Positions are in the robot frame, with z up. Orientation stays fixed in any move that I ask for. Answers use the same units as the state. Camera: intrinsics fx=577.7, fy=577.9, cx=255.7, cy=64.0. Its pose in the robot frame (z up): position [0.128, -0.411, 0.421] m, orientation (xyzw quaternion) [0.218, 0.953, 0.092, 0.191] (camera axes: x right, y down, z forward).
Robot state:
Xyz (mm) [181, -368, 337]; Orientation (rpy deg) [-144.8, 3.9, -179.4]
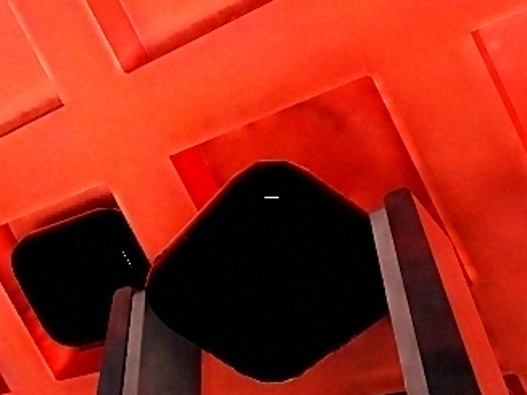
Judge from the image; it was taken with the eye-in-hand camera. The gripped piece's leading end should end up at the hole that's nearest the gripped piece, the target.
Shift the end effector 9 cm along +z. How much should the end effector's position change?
[0, 0, 90]
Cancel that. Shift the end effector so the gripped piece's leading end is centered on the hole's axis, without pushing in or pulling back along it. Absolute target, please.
[181, -365, 337]
